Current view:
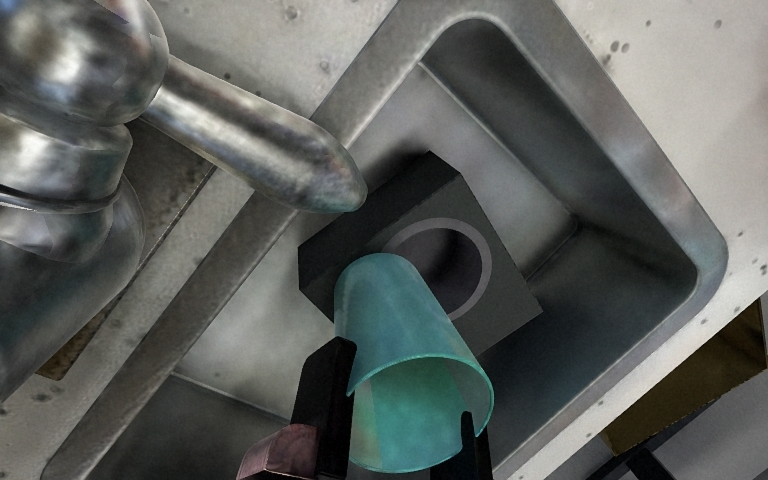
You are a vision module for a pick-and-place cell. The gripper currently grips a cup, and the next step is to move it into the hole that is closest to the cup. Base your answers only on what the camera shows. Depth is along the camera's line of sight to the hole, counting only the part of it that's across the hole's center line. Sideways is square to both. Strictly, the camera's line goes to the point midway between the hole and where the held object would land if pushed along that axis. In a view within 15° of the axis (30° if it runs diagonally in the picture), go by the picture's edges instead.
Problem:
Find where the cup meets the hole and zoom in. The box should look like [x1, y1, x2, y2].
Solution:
[140, 60, 560, 480]
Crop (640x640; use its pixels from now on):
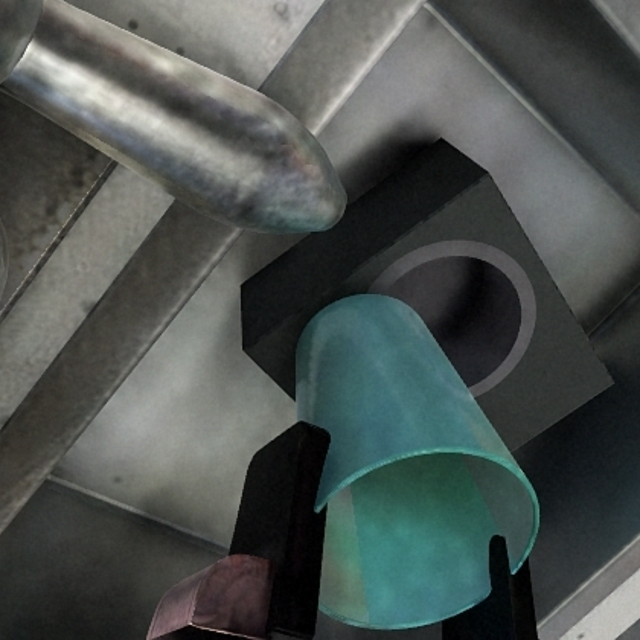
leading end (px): (363, 352)
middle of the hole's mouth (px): (447, 329)
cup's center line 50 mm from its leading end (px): (405, 482)
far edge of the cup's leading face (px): (388, 399)
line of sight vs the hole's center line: 36 deg
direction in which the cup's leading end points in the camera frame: [-0.19, -0.44, 0.88]

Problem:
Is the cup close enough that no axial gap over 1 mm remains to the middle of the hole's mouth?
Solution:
yes
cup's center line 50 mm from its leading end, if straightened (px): (408, 479)
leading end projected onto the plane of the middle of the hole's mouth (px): (362, 351)

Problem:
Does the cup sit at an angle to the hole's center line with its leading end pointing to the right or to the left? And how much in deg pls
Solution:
right, 1 deg
